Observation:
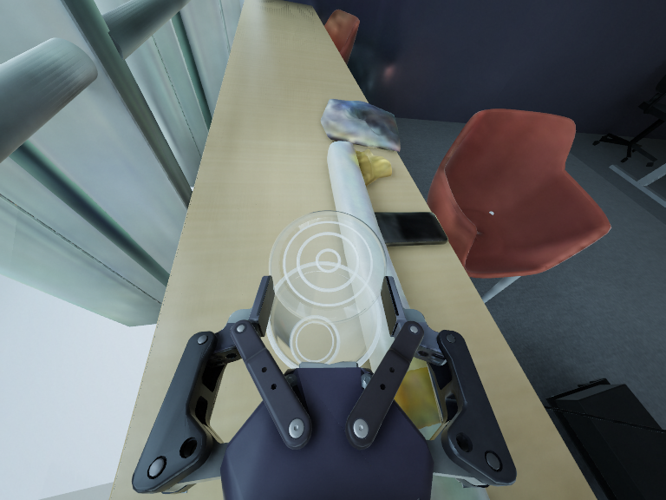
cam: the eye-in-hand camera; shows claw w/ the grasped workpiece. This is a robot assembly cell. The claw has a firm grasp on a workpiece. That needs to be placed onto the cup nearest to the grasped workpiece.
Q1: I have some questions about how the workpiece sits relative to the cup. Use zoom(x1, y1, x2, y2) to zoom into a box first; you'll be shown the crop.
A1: zoom(170, 130, 500, 460)
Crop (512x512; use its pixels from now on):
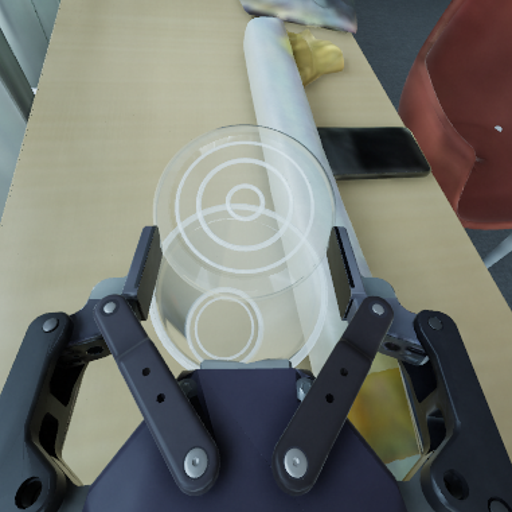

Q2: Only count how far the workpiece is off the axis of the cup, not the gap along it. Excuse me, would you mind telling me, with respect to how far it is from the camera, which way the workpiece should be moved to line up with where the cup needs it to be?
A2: Nearer the camera

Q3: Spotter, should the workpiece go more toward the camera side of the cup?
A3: Yes

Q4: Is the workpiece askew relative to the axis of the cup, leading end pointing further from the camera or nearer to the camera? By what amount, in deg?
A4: further, 14 degrees

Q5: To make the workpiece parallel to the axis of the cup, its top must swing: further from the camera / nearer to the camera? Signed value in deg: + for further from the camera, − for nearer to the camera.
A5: +14

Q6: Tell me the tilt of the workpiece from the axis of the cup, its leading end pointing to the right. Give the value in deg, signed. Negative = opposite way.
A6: +3

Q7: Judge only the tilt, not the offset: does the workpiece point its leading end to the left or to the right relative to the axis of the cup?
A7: right
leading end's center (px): (245, 206)
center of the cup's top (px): (241, 279)
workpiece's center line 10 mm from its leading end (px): (245, 200)
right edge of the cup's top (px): (328, 305)
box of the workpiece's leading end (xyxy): [154, 129, 334, 302]
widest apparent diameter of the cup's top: 184 px
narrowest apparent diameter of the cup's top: 178 px
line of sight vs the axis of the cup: 19 degrees
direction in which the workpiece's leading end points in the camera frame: [-0.03, 0.37, 0.93]
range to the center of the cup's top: 17.6 cm
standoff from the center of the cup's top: 15 mm
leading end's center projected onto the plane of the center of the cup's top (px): (242, 220)
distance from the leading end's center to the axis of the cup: 35 mm
